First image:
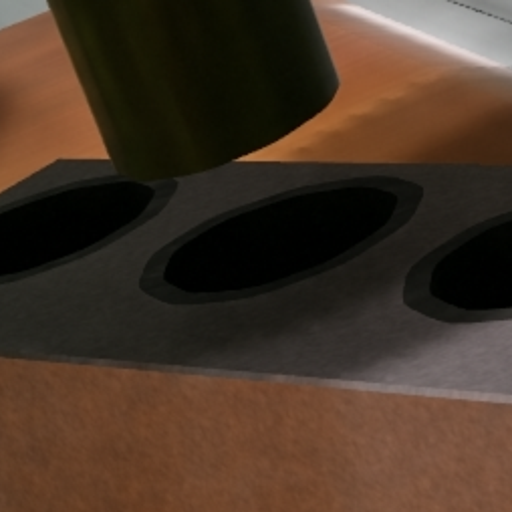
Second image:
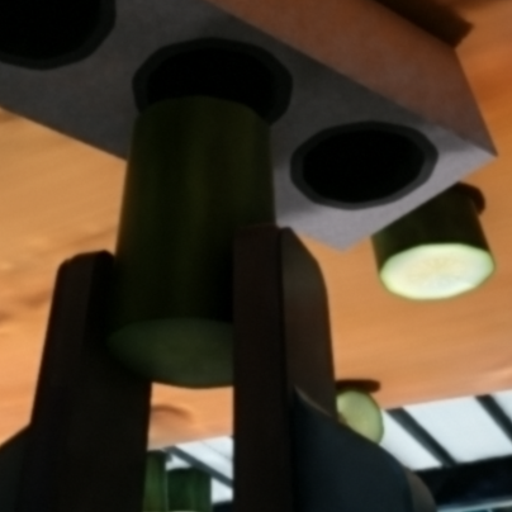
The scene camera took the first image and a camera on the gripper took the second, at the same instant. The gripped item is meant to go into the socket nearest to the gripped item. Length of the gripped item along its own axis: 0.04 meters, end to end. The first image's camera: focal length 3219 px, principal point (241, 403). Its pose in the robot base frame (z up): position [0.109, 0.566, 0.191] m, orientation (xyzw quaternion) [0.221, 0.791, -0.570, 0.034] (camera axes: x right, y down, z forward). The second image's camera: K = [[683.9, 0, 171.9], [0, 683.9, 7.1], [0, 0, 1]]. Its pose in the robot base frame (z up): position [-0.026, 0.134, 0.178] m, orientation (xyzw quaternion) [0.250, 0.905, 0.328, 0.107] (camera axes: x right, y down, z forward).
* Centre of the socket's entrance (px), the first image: (278, 238)
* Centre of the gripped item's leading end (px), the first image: (225, 125)
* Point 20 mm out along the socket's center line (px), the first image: (224, 75)
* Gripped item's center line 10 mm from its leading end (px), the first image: (194, 44)
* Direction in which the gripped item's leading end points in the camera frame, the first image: [0.34, 0.86, 0.37]
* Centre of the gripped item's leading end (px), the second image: (200, 140)
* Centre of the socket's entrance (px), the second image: (212, 95)
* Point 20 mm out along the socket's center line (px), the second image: (213, 174)
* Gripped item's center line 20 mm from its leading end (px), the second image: (197, 235)
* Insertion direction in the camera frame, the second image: [0.03, -0.65, 0.76]
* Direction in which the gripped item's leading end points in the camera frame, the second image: [0.06, -0.67, 0.74]
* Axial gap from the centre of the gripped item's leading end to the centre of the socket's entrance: 13.8 mm
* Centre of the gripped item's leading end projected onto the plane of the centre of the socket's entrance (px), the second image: (200, 88)
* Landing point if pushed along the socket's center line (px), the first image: (262, 236)
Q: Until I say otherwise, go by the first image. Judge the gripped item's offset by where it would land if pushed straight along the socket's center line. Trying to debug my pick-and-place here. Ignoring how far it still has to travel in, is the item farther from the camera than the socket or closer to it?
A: Farther
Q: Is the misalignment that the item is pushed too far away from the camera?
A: Yes
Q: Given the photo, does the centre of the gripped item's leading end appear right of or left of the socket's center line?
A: Left
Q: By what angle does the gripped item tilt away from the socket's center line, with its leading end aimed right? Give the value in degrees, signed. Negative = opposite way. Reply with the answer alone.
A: 2.4
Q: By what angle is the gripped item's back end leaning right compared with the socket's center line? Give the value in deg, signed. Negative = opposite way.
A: -2.4
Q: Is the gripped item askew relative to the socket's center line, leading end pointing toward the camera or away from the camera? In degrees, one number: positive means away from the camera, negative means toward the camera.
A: 1.3
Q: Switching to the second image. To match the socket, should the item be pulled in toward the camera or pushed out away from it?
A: Pushed out
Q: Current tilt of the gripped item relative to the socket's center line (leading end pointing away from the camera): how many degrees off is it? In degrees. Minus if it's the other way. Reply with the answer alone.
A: -1.9
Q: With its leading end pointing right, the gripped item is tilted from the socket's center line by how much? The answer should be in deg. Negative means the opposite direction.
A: 2.0
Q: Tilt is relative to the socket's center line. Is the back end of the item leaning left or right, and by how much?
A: Left, 2.0°
